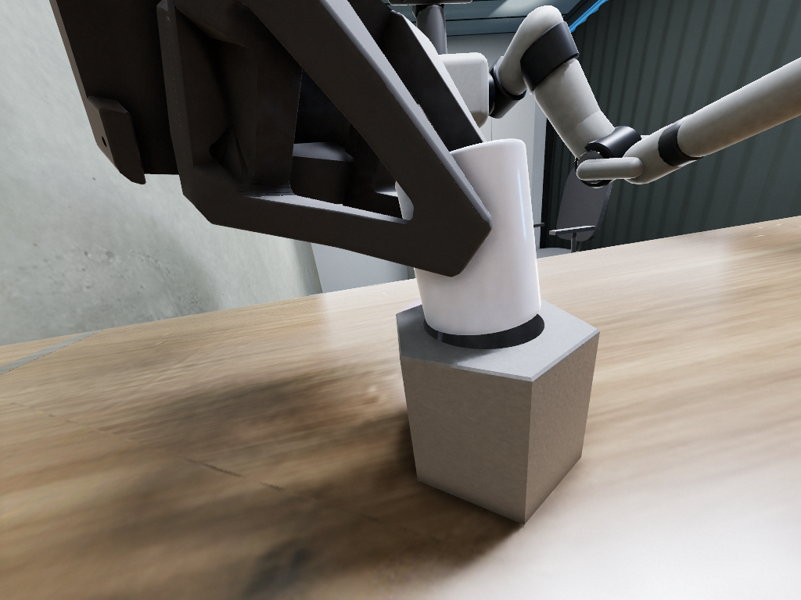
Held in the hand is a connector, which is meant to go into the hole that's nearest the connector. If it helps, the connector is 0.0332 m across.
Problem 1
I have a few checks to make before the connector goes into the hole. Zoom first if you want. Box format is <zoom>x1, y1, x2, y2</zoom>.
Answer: <zoom>390, 170, 640, 420</zoom>
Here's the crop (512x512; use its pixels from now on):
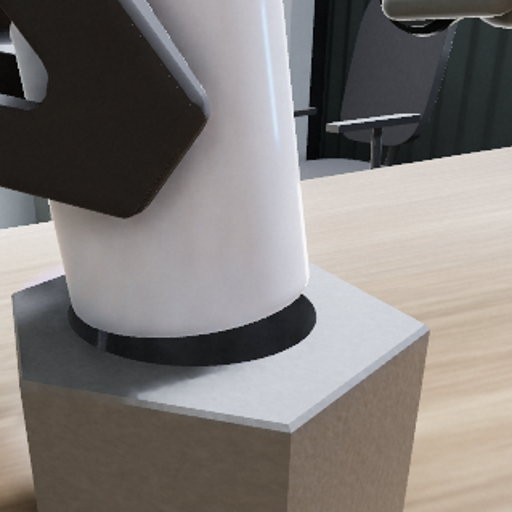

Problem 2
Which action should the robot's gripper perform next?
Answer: Tilt the connector's tail end 7 degrees right and 2 degrees toward the camera, pivoting on its leading end. Then guide it straight in.
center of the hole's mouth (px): (183, 305)
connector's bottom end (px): (183, 292)
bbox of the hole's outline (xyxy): [67, 265, 316, 366]
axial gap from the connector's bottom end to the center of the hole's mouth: 2 mm
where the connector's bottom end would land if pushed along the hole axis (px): (183, 306)
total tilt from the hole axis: 7 degrees
